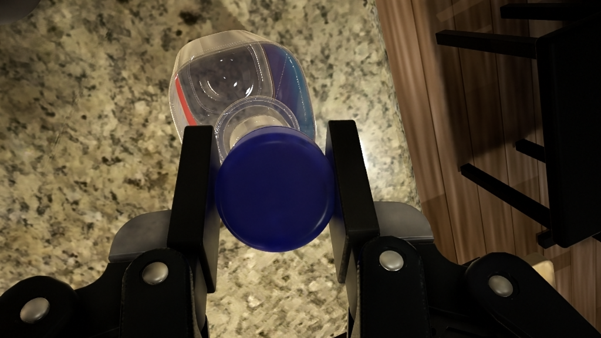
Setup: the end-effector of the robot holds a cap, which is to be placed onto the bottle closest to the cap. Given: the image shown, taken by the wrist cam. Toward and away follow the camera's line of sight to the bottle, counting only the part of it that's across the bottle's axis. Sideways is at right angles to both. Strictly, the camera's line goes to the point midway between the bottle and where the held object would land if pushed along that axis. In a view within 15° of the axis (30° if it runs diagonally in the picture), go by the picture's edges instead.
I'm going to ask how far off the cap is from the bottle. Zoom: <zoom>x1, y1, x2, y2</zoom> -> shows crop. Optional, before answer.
<zoom>190, 100, 360, 270</zoom>
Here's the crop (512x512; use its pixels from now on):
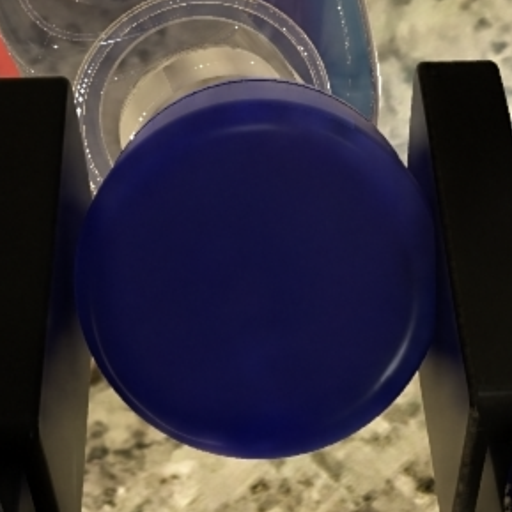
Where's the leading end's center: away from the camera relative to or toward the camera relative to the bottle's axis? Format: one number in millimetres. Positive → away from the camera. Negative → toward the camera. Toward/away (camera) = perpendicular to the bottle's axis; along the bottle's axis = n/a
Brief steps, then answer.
Leading end at (259,234), bottle at (229,168)
Gap along the axis ≈ 20.8 mm
Pushed straight on, it lands at (224,166)
Its miss has a component of 4.3 px toward the camera
Scale that way ≈ 8.35 px/mm
Offset = 4.3 / 8.35 = 0.5 mm
So: -0.5
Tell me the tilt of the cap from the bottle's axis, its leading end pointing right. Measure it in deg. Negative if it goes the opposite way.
5
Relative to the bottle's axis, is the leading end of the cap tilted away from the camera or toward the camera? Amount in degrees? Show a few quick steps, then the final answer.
If it were straight, the cap would be seen about 25° from end-on
It's seen about 11° from end-on
Its tail end leans 25 - 11 = 14° toward the camera, so its leading end points away from the camera
So: Away, 14°
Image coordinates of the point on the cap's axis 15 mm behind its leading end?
(260,268)
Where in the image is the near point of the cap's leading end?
(189,92)
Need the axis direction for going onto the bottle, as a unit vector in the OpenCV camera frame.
[-0.24, -0.35, 0.90]
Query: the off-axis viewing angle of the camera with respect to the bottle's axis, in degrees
21°
